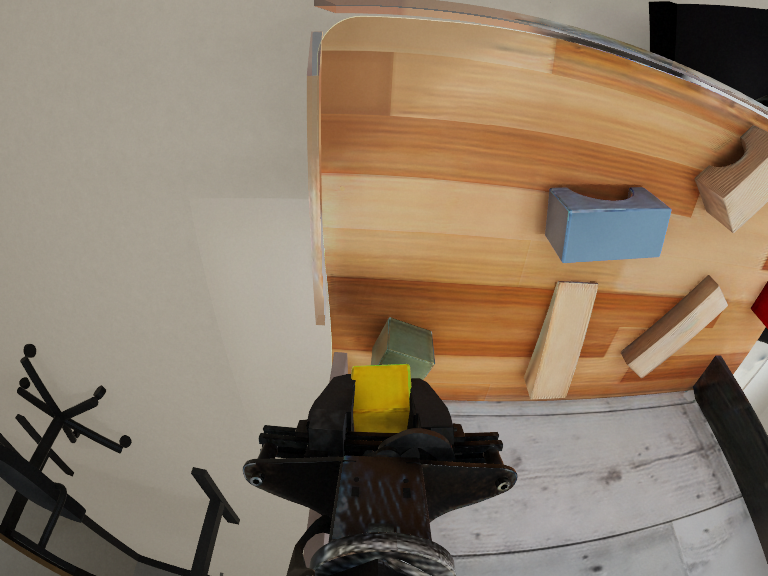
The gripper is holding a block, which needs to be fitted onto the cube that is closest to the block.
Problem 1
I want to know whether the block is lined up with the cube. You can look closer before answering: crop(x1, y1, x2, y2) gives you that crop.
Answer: crop(330, 260, 550, 480)
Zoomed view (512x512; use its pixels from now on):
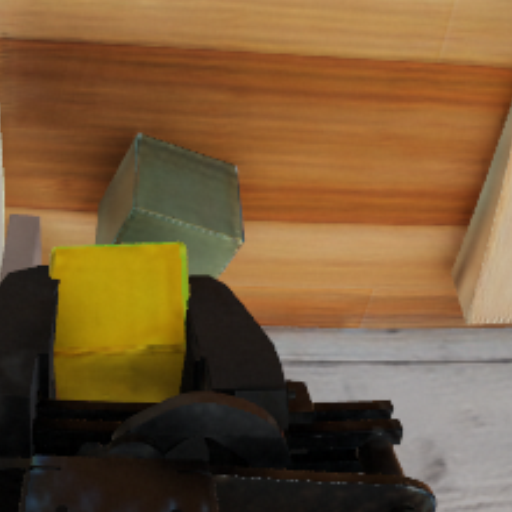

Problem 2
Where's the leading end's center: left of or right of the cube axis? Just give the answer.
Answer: left

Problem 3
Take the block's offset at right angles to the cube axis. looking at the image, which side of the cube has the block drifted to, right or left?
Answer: left

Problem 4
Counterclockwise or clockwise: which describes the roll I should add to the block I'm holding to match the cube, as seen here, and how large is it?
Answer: Clockwise, 26°.

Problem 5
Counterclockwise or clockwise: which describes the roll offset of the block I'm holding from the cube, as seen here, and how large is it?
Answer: Counterclockwise, 26°.
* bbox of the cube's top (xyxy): [89, 208, 247, 311]
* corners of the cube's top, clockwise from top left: [134, 208], [247, 242], [195, 311], [89, 281]
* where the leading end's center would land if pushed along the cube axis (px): [125, 216]
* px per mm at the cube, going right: 4.0

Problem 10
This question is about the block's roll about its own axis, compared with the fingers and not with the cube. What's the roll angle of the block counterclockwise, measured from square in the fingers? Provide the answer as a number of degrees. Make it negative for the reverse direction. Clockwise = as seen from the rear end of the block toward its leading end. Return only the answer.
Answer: 6

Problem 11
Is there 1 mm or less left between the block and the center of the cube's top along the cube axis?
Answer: no
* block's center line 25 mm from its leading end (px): [121, 377]
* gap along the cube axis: 21.6 mm
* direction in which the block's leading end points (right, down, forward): [0.01, -0.59, 0.81]

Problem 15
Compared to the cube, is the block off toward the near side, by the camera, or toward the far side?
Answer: Toward the near side, 16.5 mm.

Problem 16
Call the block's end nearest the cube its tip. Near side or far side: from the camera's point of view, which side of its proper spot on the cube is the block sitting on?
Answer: Near side
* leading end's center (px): [122, 285]
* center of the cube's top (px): [166, 263]
